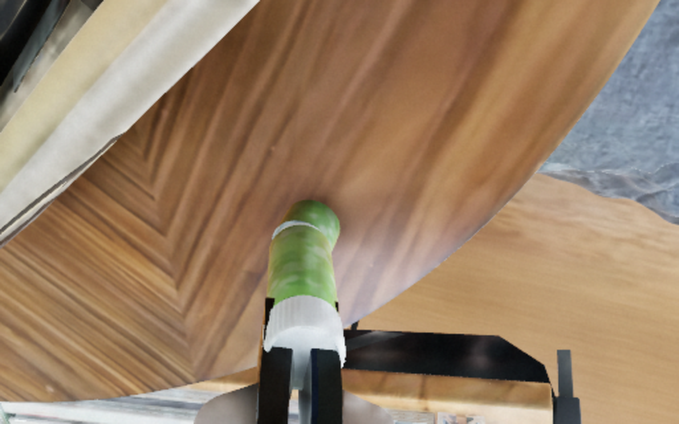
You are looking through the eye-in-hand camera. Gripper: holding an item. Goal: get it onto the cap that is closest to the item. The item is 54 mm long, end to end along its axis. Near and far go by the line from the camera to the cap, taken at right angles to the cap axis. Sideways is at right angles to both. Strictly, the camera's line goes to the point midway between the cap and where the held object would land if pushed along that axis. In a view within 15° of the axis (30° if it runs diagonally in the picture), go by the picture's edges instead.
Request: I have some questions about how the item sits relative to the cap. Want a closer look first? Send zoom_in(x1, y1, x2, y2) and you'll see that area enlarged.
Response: zoom_in(50, 150, 320, 420)
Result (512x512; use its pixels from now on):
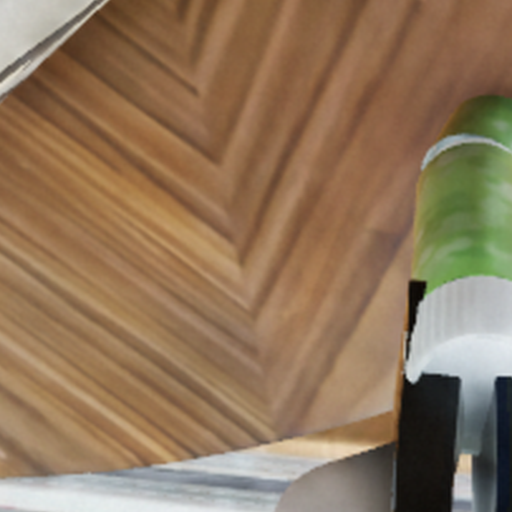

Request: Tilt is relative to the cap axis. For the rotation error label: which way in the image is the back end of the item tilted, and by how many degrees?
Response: Right, 13.1°

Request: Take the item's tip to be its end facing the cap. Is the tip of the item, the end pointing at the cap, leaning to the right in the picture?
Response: No

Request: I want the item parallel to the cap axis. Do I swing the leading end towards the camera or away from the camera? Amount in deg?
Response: 13.1° towards
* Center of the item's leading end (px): [474, 181]
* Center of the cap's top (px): [484, 166]
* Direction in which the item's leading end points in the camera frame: [-0.06, -0.42, 0.90]
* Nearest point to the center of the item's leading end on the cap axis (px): [478, 178]
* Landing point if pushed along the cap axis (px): [481, 168]
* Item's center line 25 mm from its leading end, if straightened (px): [423, 277]
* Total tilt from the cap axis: 18.4°
